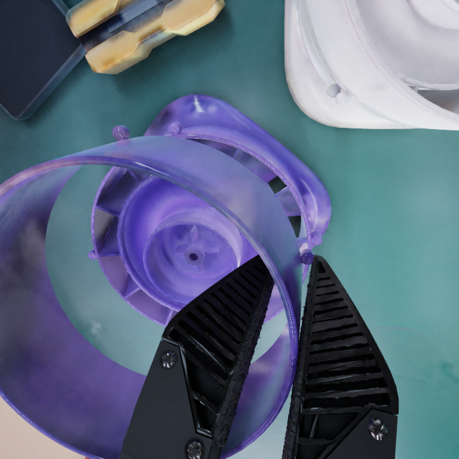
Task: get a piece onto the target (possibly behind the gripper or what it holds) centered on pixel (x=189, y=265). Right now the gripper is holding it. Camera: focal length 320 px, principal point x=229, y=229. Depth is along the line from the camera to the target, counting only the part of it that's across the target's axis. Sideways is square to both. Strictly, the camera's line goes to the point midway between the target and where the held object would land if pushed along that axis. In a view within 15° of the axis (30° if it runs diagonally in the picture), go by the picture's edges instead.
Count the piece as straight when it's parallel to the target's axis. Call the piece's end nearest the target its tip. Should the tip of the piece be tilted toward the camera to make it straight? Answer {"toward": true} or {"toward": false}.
{"toward": true}
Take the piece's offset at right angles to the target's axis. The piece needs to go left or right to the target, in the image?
Right
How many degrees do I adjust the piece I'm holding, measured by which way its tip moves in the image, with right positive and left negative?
-4°
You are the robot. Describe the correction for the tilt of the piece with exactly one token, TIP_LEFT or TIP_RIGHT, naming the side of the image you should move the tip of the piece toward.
TIP_LEFT
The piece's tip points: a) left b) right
b
